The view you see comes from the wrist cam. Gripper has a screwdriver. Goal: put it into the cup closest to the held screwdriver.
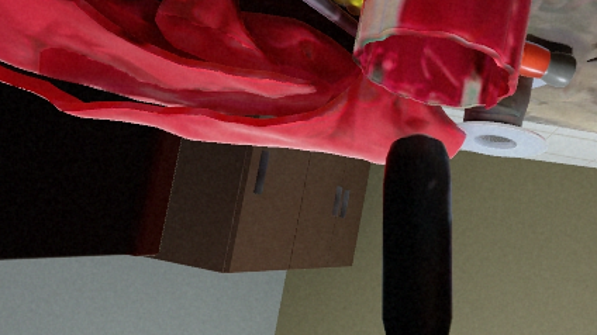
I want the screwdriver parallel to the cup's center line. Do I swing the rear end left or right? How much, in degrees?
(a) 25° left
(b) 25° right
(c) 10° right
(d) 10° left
d
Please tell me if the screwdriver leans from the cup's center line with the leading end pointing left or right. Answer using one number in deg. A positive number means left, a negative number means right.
10
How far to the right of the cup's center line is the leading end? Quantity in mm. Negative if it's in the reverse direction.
-1.9
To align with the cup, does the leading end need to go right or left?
right
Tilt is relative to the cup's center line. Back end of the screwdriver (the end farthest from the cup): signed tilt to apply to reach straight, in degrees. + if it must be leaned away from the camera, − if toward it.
6°
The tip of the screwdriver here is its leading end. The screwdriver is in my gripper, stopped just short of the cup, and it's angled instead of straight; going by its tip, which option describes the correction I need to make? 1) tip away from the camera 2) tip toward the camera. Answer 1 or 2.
2
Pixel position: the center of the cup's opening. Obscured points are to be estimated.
[435, 76]
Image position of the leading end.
[417, 138]
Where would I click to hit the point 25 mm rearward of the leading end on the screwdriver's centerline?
[417, 219]
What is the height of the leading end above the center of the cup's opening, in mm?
20.0
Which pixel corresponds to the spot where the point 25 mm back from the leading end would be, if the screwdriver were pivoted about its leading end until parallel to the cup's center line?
[403, 219]
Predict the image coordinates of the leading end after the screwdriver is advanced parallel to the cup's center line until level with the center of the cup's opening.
[429, 75]
